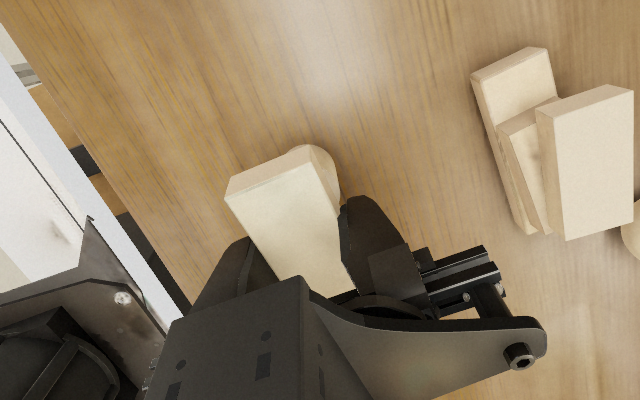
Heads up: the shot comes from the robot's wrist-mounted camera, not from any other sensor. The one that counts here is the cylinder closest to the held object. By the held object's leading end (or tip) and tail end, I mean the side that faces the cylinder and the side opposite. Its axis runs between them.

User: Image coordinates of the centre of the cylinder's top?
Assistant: (308, 195)
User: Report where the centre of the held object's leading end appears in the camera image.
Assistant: (306, 226)
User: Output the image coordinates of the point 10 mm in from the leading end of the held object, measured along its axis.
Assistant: (306, 243)
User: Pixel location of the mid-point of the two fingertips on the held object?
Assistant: (308, 236)
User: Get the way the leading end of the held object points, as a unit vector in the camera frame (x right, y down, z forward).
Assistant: [-0.05, -0.52, 0.85]
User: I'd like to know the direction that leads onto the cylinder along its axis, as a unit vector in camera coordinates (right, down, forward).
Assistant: [-0.03, -0.44, 0.90]
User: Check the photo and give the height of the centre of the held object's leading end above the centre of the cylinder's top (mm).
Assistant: 30 mm
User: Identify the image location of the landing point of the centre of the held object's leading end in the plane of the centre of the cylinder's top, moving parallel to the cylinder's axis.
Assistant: (306, 192)
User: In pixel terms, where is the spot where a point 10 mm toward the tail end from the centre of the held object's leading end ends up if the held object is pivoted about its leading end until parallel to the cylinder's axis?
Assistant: (306, 240)
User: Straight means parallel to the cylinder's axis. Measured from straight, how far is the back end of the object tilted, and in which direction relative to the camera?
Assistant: 5°, away from the camera
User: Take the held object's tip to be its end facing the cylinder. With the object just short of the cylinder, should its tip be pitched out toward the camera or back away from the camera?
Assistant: Back away from the camera
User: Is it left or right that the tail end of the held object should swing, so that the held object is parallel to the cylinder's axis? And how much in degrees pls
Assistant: Left, 1°
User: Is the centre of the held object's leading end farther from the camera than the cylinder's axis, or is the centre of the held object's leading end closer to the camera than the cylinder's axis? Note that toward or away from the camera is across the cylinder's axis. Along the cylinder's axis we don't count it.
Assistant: Closer
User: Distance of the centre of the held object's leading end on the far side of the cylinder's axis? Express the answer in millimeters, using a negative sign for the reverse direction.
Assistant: -2
